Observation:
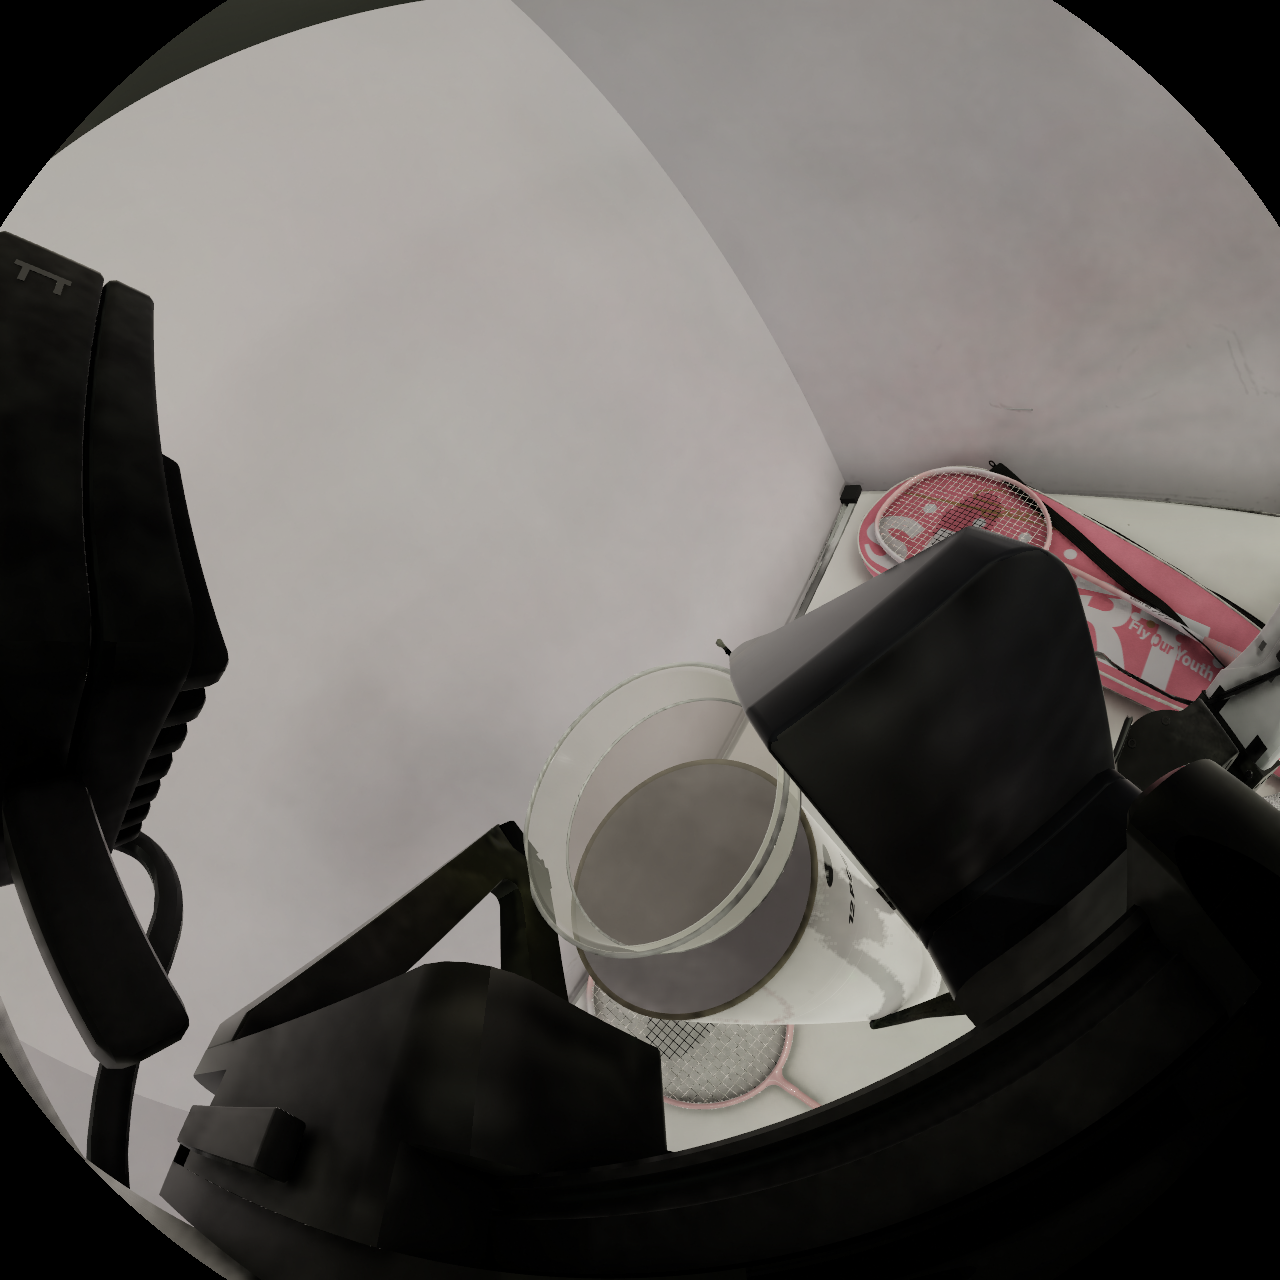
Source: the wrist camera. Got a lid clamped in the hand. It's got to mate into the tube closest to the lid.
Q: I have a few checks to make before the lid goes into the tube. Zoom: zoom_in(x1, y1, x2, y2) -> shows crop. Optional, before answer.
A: zoom_in(310, 580, 910, 1180)
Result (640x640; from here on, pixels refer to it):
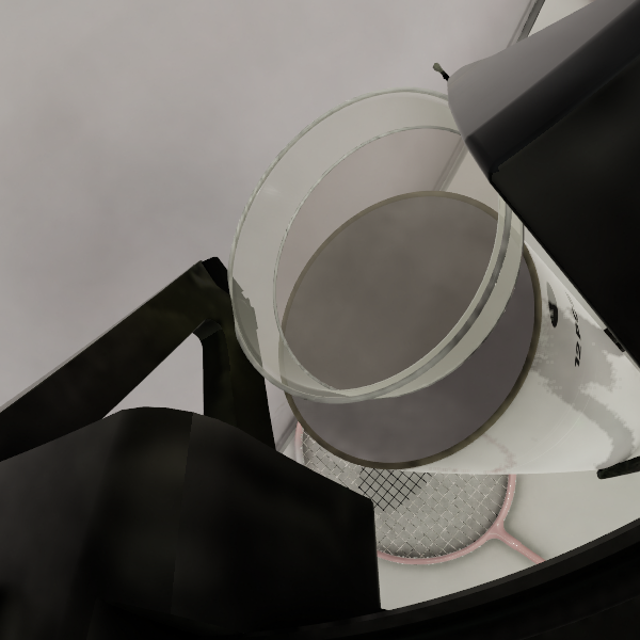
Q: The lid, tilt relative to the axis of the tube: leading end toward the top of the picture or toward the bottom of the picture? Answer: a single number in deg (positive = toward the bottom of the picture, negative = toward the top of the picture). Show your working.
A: Leading end at (384, 254)
10 mm back along its center line: (357, 237)
If it were straight, that would be at (358, 235)
The difference has a component of 2.2 px toward the bottom of the picture
At about 5.07 px/mm, that's 2.2 / 5.07 = 0.4 mm
Its tail end leans asin(0.4 / 10) = 2° that way, so its leading end points toward the top of the picture
So: -2
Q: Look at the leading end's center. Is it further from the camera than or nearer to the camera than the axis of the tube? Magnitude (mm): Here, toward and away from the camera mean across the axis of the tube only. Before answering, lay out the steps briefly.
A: Leading end at (384, 254), tube at (394, 322)
Gap along the axis ≈ 10.8 mm
Pushed straight in, it lands at (409, 271)
Its miss has a component of 14.7 px further from the camera
Scale that way ≈ 3.71 px/mm
Offset = 14.7 / 3.71 = 4.0 mm
So: 4.0 mm further
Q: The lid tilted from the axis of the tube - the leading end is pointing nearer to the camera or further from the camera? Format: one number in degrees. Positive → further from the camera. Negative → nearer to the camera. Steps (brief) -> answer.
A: Leading end at (384, 254)
10 mm back along its center line: (357, 237)
If it were straight, that would be at (358, 235)
The difference has a component of 0.2 px further from the camera
At about 3.8 px/mm, that's 0.2 / 3.8 = 0.1 mm
Its tail end leans asin(0.1 / 10) = 1° that way, so its leading end points nearer to the camera
So: -1
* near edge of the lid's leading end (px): (503, 316)
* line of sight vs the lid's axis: 39 deg
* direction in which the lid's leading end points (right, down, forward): [0.58, 0.56, 0.59]
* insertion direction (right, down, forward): [0.55, 0.60, 0.58]
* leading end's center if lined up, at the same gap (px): (367, 308)
